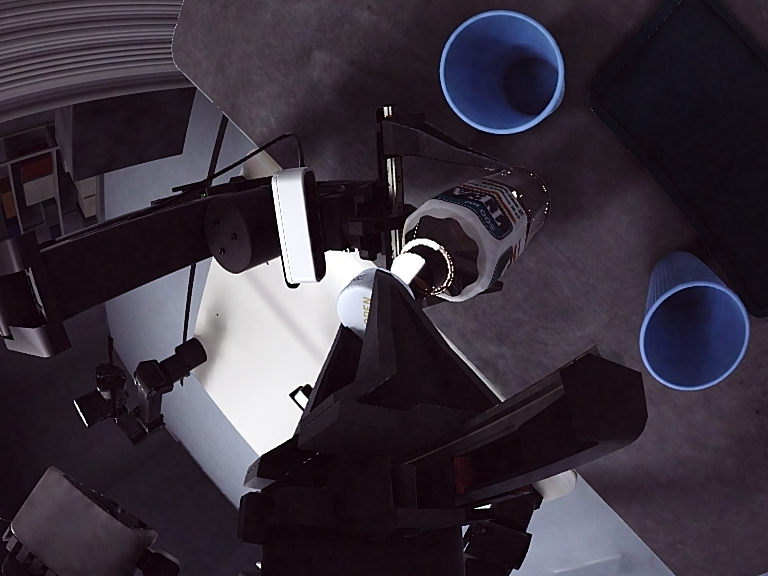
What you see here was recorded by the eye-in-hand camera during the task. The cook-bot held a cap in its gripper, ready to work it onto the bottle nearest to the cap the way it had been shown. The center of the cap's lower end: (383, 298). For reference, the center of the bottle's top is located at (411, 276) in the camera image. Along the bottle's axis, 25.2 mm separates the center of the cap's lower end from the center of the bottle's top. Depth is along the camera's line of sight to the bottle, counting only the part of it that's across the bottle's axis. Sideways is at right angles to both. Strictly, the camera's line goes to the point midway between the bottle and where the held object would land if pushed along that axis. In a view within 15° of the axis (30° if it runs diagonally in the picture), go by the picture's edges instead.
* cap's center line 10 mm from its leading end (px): (373, 310)
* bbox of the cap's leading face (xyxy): [352, 267, 415, 326]
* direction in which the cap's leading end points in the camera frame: [0.42, -0.50, 0.76]
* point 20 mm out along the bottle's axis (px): (389, 292)
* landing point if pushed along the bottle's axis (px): (412, 277)
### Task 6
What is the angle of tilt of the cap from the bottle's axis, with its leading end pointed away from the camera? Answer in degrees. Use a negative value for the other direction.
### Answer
1.7
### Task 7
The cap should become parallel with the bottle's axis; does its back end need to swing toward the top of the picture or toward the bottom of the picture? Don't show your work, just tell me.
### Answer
up
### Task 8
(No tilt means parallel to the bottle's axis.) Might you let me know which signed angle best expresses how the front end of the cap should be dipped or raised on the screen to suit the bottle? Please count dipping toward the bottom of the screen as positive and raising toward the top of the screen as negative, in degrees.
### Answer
+10.0°
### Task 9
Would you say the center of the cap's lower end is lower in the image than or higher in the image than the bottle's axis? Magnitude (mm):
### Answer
0.4 mm lower
